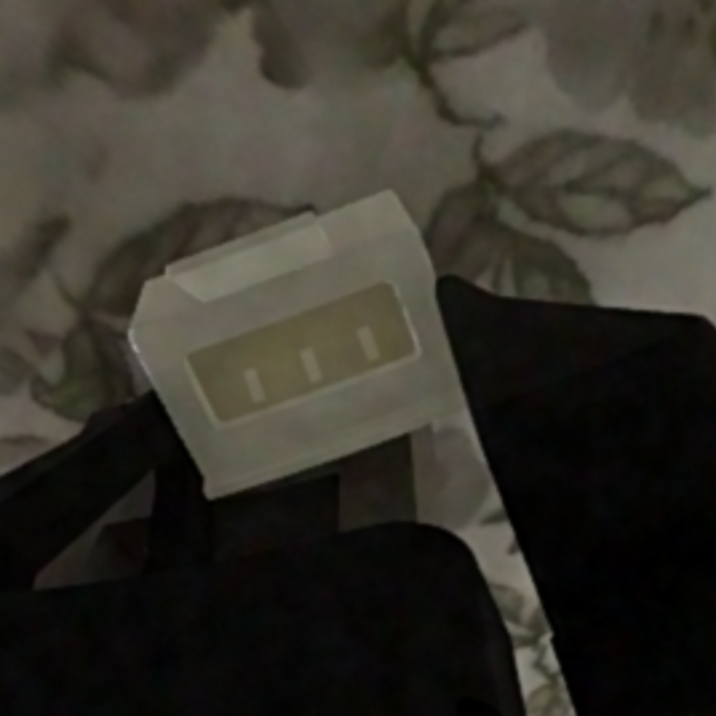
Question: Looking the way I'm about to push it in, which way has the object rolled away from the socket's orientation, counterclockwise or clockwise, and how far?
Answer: Counterclockwise, 8°.
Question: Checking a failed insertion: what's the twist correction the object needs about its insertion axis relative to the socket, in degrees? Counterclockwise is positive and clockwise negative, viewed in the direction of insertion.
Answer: -8°
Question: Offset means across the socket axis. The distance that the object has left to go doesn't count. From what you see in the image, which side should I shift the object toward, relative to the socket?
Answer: The left
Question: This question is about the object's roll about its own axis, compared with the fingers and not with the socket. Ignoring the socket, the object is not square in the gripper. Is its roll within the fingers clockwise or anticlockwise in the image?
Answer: Anticlockwise
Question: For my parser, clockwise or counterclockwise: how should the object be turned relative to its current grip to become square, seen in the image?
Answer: clockwise
